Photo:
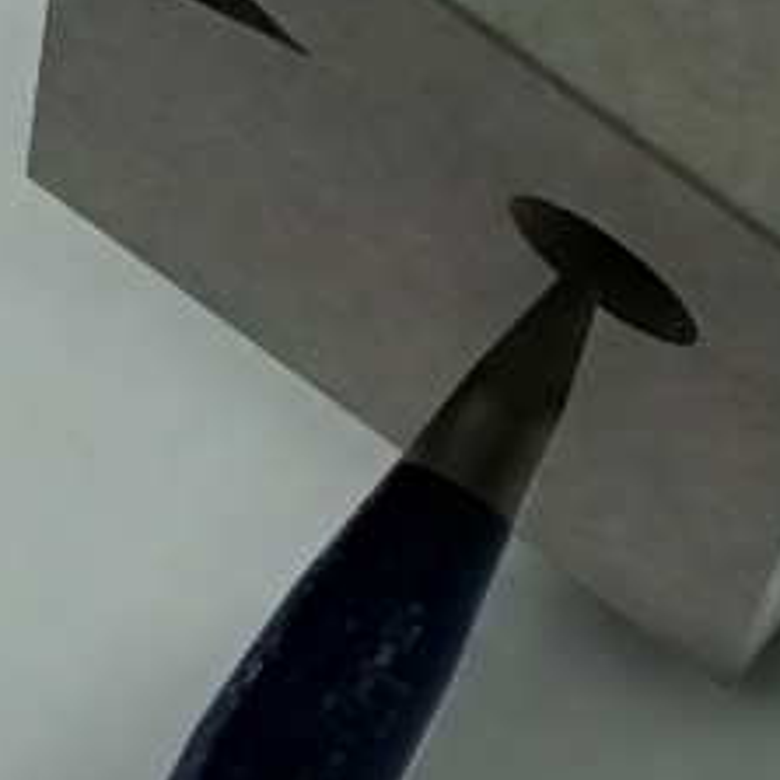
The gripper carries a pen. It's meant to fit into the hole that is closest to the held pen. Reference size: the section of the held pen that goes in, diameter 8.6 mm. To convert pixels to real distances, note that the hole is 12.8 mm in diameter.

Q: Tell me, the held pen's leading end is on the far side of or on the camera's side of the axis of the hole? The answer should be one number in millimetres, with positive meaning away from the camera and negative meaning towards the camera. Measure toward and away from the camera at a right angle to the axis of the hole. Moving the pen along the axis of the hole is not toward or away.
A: 4
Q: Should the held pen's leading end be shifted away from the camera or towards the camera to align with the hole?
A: Towards
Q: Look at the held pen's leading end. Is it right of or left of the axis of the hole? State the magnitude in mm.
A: 0 mm
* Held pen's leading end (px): [582, 283]
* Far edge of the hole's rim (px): [583, 295]
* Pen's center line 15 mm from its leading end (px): [446, 510]
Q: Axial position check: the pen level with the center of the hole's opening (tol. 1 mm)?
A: Yes
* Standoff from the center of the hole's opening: 0 mm
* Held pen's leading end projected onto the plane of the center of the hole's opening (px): [584, 280]
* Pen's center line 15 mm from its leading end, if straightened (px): [421, 491]
